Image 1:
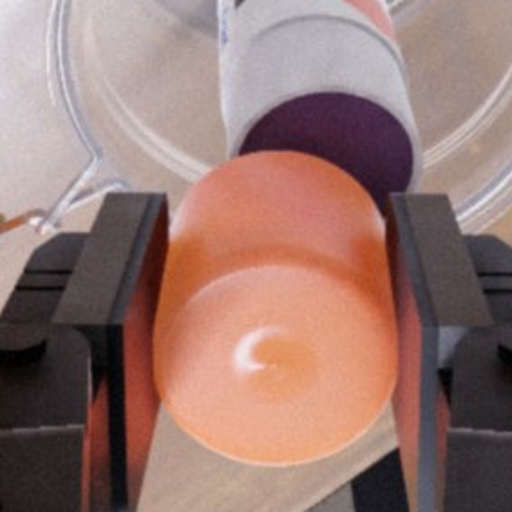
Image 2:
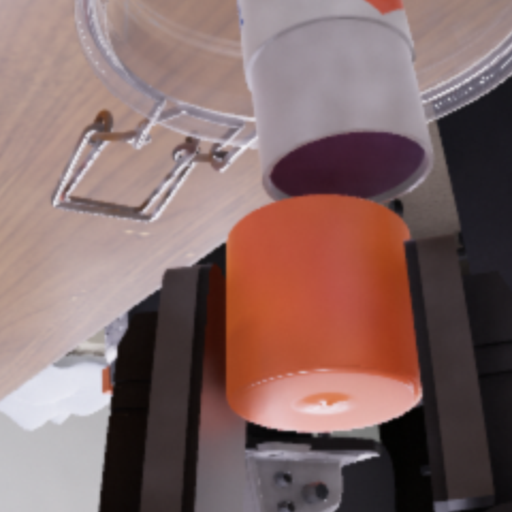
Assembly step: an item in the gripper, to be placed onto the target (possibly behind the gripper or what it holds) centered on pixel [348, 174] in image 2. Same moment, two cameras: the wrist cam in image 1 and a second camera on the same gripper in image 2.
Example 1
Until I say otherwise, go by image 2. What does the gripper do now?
Tilt the item's back end 4° to the right and 7° away from the viewer, pivoting on its leading end. Shift the item 5.9 mm to the right and 7.2 mm toward the viewer. Then guide it straight on.
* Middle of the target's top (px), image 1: (325, 172)
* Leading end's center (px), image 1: (277, 250)
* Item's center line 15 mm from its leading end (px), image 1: (276, 315)
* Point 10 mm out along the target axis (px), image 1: (332, 217)
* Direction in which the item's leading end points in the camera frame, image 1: [0.01, -0.30, 0.96]
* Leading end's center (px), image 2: (318, 245)
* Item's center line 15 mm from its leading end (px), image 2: (323, 337)
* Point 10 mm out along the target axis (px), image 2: (359, 237)
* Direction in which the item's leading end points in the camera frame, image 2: [-0.03, -0.83, 0.55]
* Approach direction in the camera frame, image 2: [-0.11, -0.89, 0.45]
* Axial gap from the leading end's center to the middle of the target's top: 7.1 mm
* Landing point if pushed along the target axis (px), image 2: (312, 202)
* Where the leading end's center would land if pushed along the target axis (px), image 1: (275, 217)
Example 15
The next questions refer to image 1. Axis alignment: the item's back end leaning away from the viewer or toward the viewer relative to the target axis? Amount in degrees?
Toward, 8°
